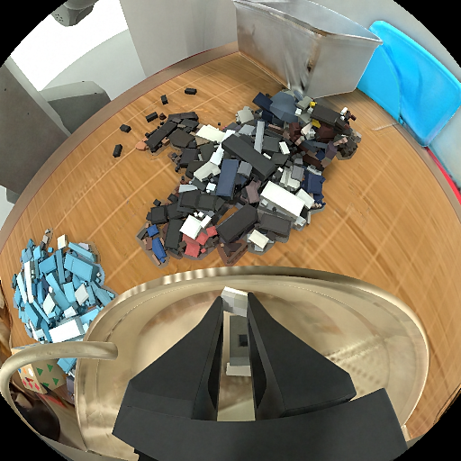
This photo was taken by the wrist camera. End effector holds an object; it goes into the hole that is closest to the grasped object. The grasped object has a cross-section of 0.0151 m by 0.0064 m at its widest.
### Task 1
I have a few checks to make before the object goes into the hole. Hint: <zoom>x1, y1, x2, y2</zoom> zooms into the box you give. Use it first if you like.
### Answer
<zoom>170, 260, 290, 380</zoom>
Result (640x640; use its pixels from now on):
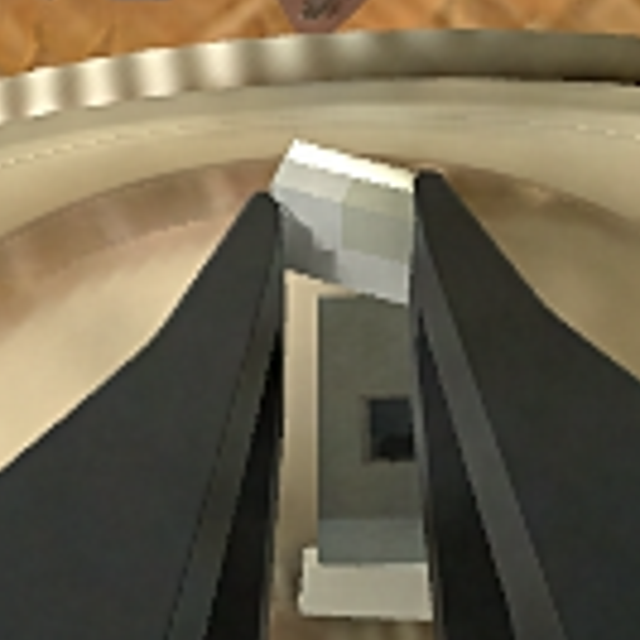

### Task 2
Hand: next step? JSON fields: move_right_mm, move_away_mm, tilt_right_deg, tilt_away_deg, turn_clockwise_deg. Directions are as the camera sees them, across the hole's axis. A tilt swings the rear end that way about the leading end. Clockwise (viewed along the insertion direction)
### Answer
{"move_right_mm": 12.0, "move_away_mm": -1.7, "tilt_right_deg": 0, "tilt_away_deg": 9, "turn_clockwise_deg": -21}

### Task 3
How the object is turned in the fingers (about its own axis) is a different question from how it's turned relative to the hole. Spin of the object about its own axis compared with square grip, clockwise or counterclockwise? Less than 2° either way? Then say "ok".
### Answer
clockwise
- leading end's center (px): (351, 265)
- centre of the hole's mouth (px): (442, 425)
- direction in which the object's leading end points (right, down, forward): [0.02, 0.85, 0.52]
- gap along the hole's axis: 28.3 mm
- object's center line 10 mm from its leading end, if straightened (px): (352, 200)
